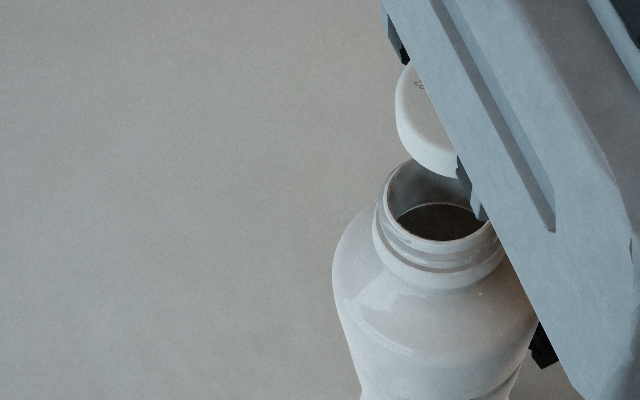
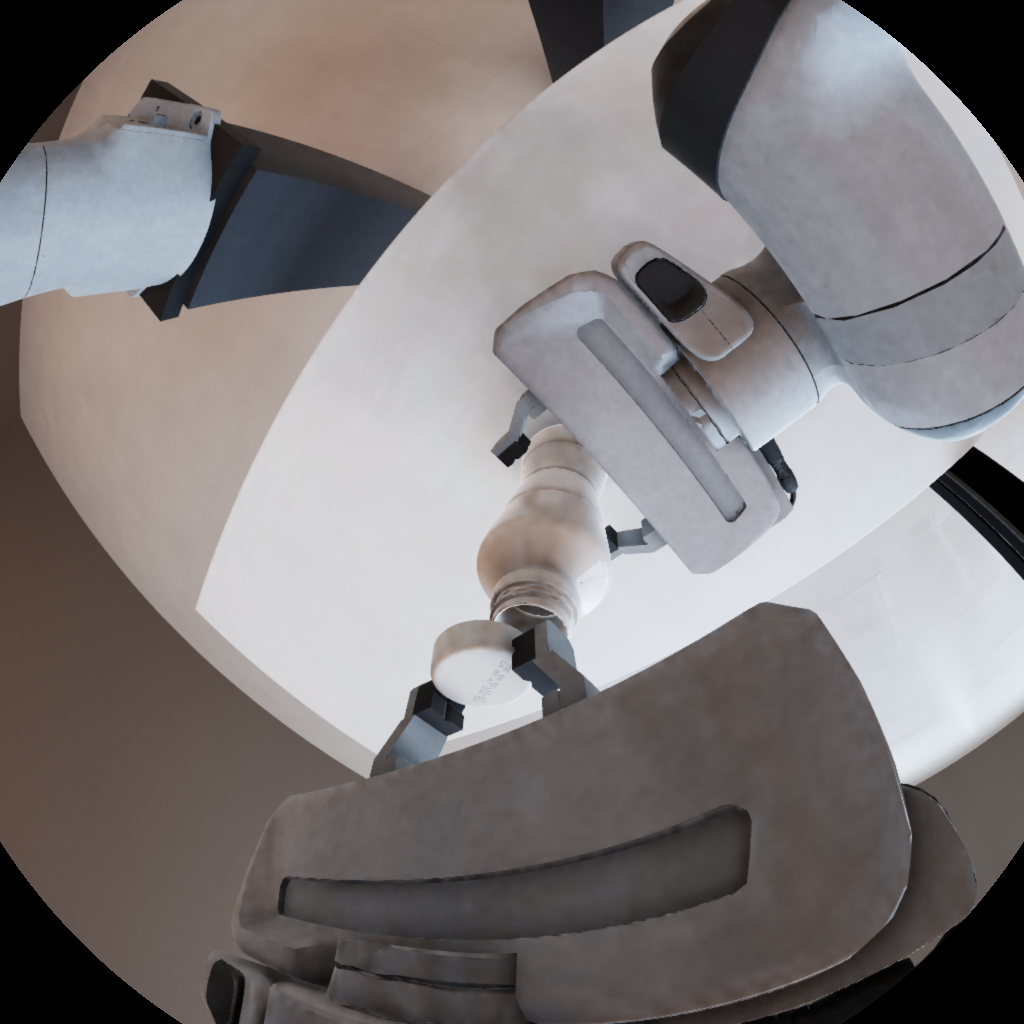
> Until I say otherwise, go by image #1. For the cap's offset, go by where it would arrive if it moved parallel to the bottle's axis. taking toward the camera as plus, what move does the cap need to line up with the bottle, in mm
+14.7 mm
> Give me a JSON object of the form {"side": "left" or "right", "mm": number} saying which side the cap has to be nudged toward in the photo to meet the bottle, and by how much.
{"side": "left", "mm": 5.6}
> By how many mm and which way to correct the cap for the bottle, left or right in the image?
5.6 mm left
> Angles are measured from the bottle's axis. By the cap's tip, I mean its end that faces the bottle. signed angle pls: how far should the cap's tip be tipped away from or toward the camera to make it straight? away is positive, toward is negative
-13°
